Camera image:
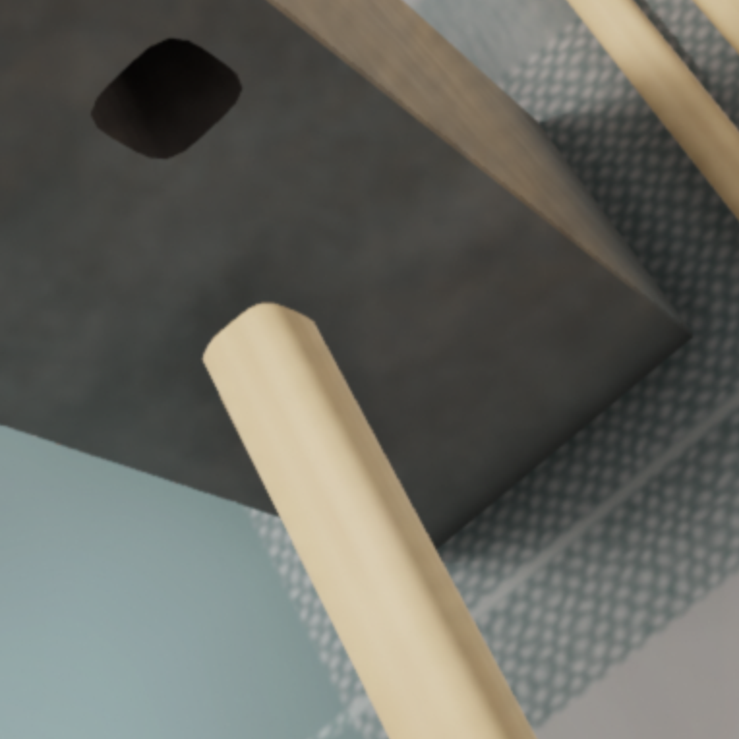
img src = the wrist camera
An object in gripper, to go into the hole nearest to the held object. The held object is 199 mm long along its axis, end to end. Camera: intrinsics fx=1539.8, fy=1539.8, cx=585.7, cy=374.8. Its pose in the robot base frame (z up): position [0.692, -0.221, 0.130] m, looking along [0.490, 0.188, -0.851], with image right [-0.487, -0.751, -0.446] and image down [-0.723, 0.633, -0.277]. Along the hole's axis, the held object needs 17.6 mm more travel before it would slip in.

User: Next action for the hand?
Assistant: Tilt the object's tail end 4° nearer to the camera, pivoting on its leading end. Move the object 0.0020 m to the right and 0.0016 m nearer to the camera. Then guide it straight in.
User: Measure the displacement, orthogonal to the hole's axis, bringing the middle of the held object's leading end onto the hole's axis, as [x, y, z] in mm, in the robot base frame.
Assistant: [0.0, -2.5, 0.7]
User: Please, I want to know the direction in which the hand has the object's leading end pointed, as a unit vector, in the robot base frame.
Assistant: [1.00, -0.04, 0.05]
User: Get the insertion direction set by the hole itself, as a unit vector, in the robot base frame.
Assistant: [1.00, 0.00, 0.00]
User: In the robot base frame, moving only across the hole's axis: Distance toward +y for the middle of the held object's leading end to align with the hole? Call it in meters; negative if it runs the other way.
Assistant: -0.0025
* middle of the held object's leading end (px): (256, 335)
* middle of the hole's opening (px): (168, 100)
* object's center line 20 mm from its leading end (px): (409, 633)
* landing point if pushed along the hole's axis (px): (147, 133)
